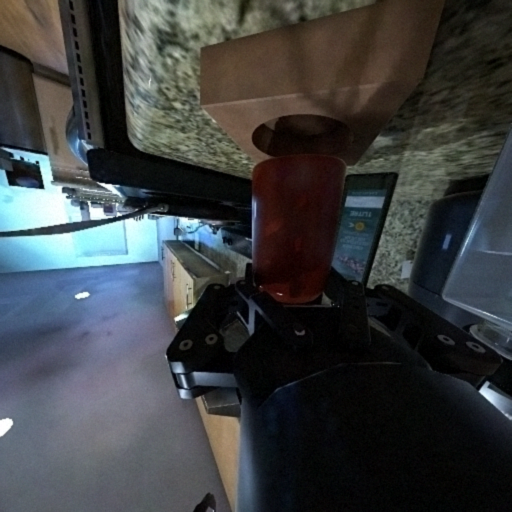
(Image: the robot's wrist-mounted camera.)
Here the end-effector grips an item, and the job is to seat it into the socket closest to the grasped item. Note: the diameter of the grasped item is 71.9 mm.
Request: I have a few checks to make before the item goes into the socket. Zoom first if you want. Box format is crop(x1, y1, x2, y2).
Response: crop(120, 60, 400, 340)
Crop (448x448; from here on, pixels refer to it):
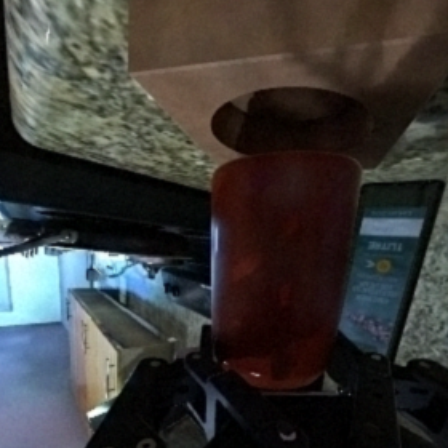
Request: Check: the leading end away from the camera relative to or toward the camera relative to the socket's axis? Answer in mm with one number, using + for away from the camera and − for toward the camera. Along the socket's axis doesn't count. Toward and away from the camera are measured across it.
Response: +3
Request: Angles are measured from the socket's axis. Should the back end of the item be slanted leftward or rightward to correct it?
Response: It should be slanted leftward.
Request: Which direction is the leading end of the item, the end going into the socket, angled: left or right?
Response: left
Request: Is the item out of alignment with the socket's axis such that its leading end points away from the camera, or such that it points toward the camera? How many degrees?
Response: Toward, 4°
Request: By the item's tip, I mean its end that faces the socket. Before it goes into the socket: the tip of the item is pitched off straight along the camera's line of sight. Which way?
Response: Toward the lens
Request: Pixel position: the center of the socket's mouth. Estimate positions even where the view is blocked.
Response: (286, 134)
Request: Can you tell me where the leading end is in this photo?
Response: (283, 169)
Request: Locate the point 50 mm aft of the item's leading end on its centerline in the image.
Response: (275, 269)
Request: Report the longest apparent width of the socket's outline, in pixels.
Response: 163 px
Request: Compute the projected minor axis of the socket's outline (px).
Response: 74 px
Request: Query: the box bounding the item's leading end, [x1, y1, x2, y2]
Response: [215, 148, 360, 182]
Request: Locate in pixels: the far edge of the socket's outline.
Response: (282, 160)
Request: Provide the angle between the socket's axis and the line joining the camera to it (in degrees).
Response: 69°
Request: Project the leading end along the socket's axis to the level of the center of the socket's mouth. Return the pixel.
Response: (287, 137)
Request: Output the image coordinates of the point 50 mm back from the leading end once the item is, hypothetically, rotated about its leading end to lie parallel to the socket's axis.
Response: (268, 269)
